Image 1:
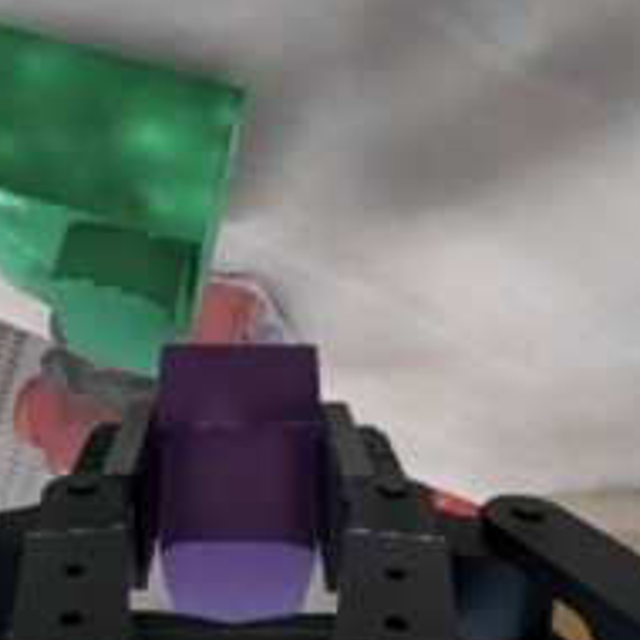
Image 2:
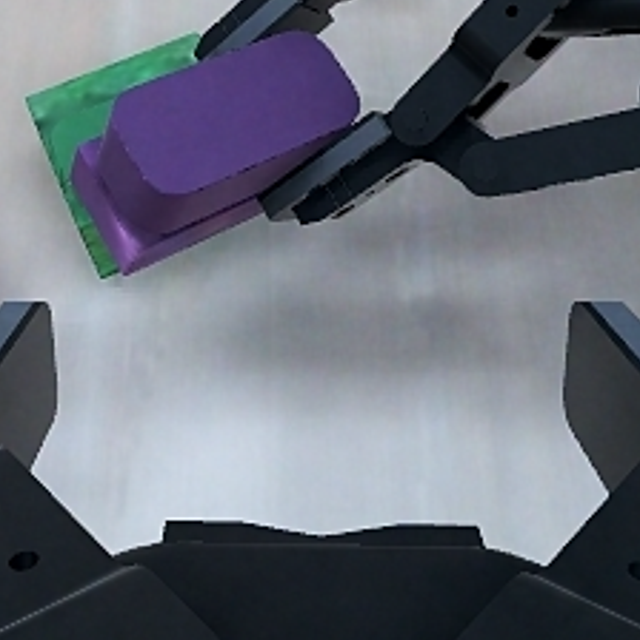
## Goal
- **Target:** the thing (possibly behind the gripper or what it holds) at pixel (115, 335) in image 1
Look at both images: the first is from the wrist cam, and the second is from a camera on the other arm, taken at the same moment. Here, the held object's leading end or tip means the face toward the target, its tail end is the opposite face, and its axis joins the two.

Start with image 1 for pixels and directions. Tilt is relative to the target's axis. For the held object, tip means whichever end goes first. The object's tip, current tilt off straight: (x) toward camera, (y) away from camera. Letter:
y
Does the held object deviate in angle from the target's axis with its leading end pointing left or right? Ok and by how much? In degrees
10 degrees left
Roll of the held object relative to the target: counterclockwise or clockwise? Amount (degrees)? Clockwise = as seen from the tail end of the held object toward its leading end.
7 degrees counterclockwise
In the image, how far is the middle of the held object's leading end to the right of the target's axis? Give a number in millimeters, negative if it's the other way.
32.6
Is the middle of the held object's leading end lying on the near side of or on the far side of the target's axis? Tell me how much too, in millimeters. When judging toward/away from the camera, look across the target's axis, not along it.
5.4 mm to the near side
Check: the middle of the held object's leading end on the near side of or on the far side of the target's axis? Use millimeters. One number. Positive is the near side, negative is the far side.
5.4
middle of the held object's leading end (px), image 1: [238, 422]
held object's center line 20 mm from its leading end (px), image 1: [237, 504]
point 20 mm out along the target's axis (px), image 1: [92, 415]
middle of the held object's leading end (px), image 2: [200, 181]
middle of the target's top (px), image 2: [149, 123]
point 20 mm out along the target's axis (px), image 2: [139, 83]
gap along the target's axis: 14.1 mm
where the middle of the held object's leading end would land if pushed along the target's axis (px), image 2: [205, 206]
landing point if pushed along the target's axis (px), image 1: [252, 364]
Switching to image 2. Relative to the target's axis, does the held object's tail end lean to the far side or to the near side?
near side
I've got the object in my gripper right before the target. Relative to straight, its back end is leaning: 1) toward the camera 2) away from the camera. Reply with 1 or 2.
1
